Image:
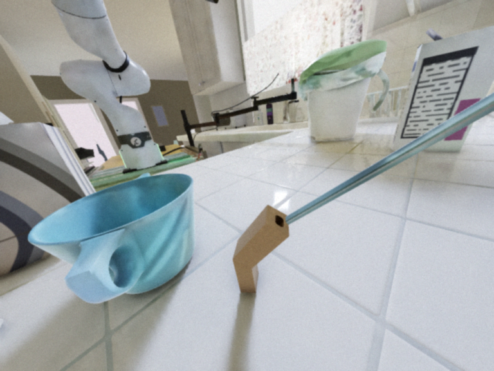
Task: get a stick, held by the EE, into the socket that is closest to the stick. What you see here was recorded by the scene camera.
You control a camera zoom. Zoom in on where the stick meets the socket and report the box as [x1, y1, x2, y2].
[250, 170, 350, 270]
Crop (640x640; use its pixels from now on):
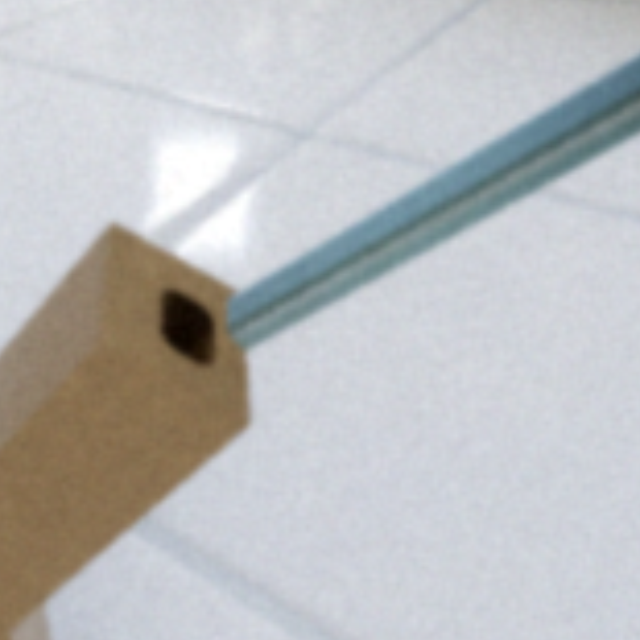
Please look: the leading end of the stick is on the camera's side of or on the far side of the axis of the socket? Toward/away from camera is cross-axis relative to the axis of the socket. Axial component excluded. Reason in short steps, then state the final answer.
Leading end at (238, 323), socket at (188, 326)
Gap along the axis ≈ 4.5 mm
Pushed straight in, it lands at (204, 356)
Its miss has a component of 9.7 px towards the camera
Scale that way ≈ 7.21 px/mm
Offset = 9.7 / 7.21 = 1.3 mm
Answer: camera's side
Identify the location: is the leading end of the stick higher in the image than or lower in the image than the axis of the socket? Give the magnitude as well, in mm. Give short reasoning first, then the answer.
Leading end at (238, 323), socket at (188, 326)
Gap along the axis ≈ 4.5 mm
Pushed straight in, it lands at (204, 356)
Its miss has a component of 32.7 px down in the image
Scale that way ≈ 13.25 px/mm
Offset = 32.7 / 13.25 = 2.5 mm
Answer: 2.5 mm lower
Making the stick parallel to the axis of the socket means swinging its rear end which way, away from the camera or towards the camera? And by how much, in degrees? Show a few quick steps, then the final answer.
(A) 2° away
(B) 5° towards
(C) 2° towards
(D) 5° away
If it were straight, the stick would be seen about 57° from end-on
It's seen about 62° from end-on
Its rear end leans 62 - 57 = 5° away from the camera, so its leading end points towards the camera
Answer: B
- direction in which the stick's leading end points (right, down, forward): [-0.63, 0.57, 0.53]
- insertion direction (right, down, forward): [-0.47, 0.70, 0.53]
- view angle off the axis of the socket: 55°
